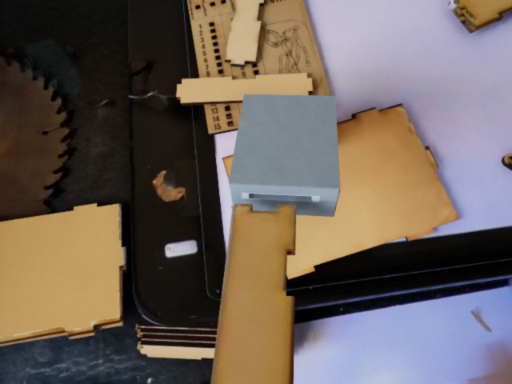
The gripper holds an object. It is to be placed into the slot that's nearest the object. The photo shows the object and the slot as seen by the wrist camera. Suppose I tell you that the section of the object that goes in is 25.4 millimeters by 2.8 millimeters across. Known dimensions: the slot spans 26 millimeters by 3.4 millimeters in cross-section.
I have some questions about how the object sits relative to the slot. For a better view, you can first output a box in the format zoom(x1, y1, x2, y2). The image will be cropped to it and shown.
zoom(140, 134, 390, 384)
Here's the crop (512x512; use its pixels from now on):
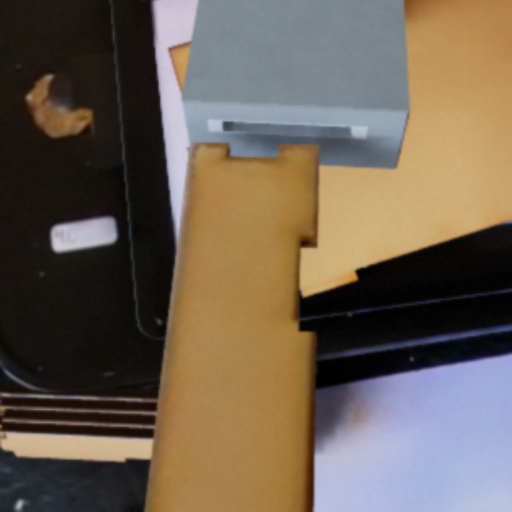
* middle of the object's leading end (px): [254, 146]
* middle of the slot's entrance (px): [286, 129]
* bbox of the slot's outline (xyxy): [221, 121, 352, 137]
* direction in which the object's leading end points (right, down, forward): [0.07, -0.85, 0.53]
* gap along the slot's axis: 5.4 mm
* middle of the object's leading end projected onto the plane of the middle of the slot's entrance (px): [256, 124]
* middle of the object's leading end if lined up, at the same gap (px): [285, 151]

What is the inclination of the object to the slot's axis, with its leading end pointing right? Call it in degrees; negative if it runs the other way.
-1

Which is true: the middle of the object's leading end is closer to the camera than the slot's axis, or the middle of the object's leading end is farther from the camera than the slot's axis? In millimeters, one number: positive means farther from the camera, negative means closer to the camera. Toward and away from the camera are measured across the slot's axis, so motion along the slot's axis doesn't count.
-0.7

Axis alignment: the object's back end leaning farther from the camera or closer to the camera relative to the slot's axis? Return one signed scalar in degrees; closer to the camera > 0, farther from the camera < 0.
-5

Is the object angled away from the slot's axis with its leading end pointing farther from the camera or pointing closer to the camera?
closer
